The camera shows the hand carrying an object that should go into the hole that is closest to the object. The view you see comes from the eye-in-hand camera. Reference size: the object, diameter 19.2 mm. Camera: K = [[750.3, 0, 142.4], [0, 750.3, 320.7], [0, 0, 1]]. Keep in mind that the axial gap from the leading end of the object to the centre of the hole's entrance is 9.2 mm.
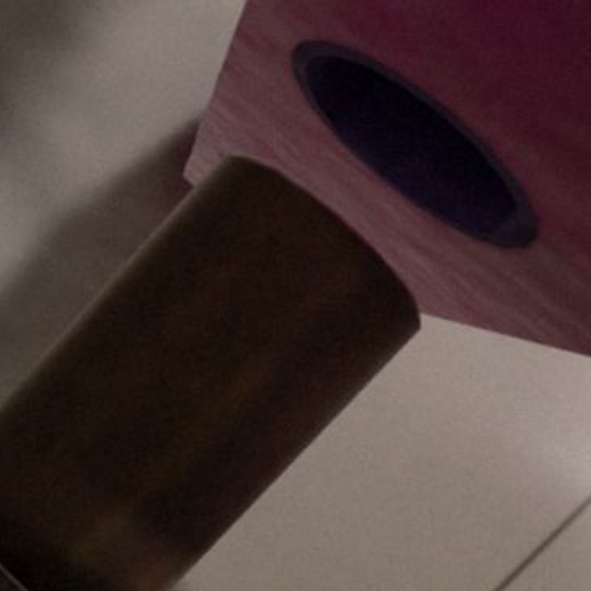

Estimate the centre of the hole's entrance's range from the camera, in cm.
6.2 cm
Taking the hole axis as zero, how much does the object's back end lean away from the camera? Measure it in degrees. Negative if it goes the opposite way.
-0.6
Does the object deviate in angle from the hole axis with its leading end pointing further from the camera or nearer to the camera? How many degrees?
Further, 0.6 degrees
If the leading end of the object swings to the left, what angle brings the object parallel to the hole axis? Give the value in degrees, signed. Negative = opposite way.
1.0
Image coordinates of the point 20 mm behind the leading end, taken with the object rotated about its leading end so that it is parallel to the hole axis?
(148, 431)
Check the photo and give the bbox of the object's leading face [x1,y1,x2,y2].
[230, 144, 429, 321]
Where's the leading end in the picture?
(326, 234)
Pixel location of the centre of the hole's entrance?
(405, 149)
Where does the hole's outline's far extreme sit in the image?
(382, 175)
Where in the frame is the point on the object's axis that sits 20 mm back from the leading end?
(145, 428)
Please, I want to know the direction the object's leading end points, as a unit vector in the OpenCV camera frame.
[0.67, -0.74, -0.08]
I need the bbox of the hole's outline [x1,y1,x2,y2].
[306, 55, 518, 235]
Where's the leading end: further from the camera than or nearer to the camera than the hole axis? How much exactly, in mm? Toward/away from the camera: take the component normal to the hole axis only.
Nearer, 3 mm
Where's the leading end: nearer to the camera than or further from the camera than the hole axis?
Nearer
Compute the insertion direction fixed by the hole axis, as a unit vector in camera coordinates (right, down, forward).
[0.66, -0.75, -0.09]
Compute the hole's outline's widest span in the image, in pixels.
265 px
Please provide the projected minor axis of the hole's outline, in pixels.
83 px
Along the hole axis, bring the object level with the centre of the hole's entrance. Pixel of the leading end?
(411, 139)
